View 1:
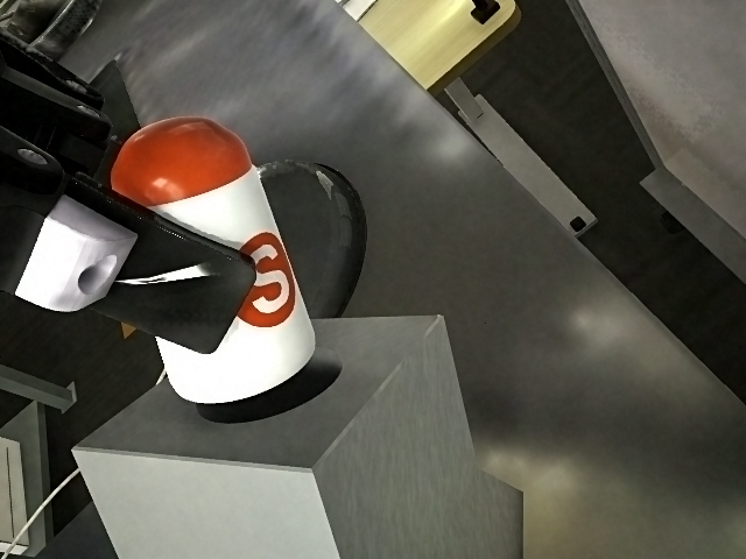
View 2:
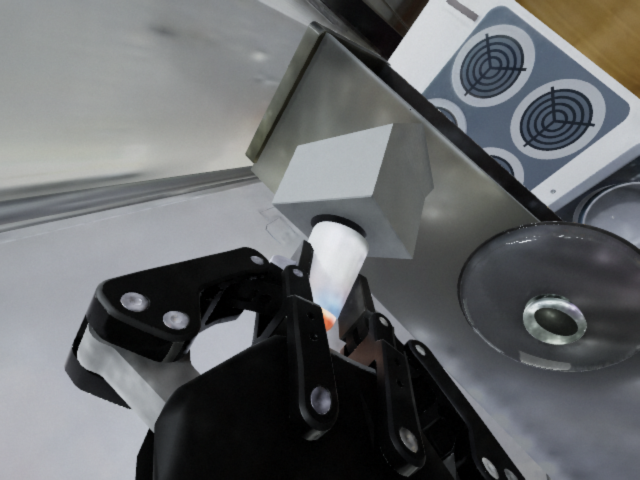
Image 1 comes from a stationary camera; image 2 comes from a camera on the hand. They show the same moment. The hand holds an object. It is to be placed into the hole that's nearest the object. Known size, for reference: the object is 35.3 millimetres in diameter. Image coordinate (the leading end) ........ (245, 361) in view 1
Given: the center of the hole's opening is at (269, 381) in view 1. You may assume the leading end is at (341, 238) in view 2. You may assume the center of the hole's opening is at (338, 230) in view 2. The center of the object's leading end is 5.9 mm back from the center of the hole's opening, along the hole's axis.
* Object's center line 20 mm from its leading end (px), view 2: (328, 267)

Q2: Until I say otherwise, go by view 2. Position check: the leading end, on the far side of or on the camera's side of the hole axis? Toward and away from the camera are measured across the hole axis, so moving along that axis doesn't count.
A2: Camera's side
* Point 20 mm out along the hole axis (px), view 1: (245, 305)

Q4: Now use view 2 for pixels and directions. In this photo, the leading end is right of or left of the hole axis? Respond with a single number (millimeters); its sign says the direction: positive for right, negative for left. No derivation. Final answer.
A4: 3.2

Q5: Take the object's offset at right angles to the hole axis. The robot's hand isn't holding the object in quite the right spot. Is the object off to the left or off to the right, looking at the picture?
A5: It's off to the right.
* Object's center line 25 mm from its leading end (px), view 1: (213, 267)

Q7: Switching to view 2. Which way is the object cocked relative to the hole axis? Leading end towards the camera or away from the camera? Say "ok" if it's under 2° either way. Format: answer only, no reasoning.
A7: ok
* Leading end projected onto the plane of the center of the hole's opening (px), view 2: (344, 229)
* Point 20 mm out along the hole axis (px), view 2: (328, 259)
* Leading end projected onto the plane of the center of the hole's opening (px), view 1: (252, 383)

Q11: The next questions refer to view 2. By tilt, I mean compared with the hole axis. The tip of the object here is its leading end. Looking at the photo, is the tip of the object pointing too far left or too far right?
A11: It's pointing too far right.

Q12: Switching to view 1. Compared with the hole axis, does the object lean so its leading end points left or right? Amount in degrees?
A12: 0°
